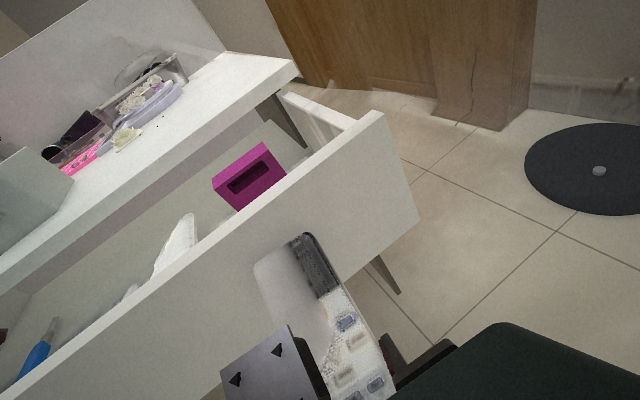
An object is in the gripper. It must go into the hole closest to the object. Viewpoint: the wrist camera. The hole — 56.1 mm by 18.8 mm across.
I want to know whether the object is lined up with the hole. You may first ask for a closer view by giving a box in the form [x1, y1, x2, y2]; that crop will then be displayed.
[80, 20, 460, 400]
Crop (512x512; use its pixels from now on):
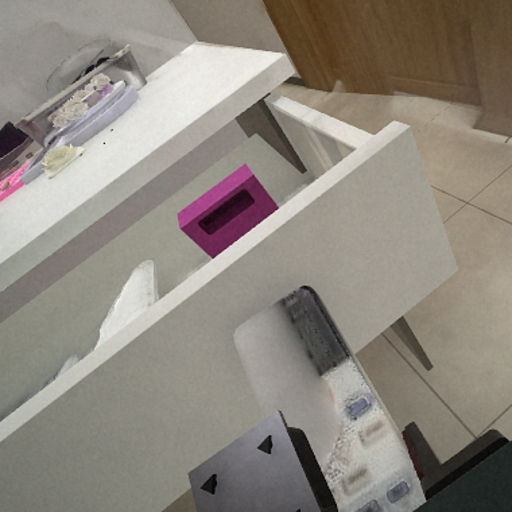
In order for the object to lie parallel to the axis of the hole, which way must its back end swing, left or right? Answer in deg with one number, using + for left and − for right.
0.6
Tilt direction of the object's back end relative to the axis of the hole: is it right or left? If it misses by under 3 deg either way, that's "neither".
neither
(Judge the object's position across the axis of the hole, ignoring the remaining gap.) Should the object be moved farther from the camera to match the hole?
Yes
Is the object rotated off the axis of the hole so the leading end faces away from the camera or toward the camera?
Toward
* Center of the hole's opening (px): (226, 212)
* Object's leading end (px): (273, 308)
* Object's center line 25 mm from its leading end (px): (291, 345)
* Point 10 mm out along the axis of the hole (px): (228, 216)
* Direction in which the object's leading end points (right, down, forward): [-0.46, -0.70, 0.55]
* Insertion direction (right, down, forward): [-0.41, -0.49, 0.77]
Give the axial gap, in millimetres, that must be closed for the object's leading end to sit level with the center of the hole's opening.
Can't tell exactly from this far: probably 138 to 174 mm. A closer look would settle it.
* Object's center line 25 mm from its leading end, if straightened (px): (287, 338)
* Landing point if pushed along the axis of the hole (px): (225, 203)
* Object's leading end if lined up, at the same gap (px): (275, 320)
